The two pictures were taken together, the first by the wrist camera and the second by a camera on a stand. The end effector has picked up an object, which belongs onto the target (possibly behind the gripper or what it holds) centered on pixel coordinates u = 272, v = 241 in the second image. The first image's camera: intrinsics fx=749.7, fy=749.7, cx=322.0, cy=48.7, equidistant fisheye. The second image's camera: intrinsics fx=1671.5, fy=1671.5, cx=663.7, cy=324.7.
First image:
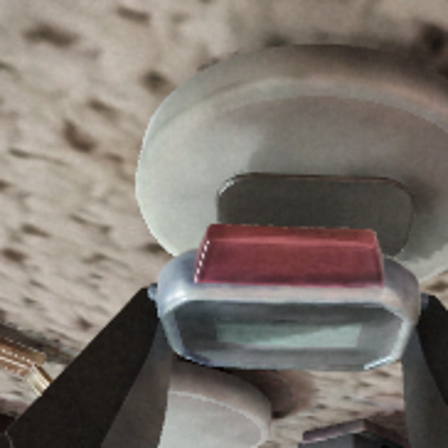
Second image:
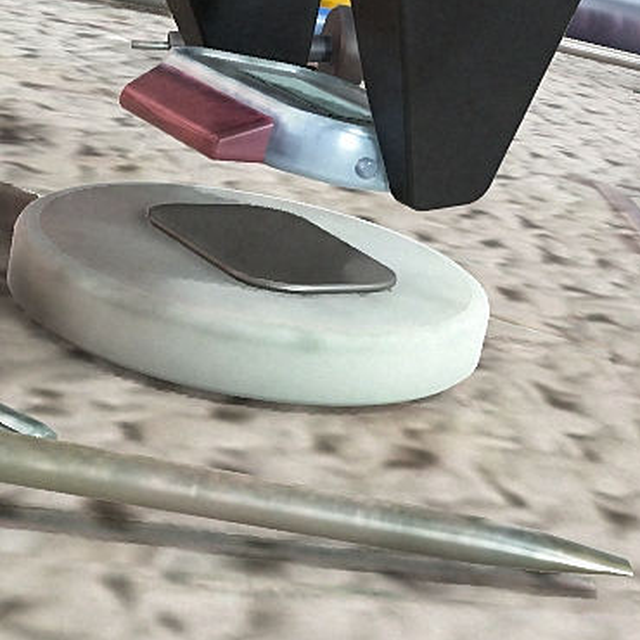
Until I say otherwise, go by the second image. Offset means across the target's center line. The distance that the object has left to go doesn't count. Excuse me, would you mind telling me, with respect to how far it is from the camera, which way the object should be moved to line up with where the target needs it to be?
Farther from the camera
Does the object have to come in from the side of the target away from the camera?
No
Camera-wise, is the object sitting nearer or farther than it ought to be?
nearer
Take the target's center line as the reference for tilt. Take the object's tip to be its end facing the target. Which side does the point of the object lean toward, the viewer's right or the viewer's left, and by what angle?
The viewer's left, 4°
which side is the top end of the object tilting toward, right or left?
right
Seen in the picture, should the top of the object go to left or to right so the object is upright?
left
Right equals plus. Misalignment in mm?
2 mm
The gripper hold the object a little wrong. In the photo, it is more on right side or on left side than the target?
Right side
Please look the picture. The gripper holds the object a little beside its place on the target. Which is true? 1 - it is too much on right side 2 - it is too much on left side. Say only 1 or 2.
1
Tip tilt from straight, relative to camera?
3° toward the camera.
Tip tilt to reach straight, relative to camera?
3° away from the camera.
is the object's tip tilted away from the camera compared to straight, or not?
no
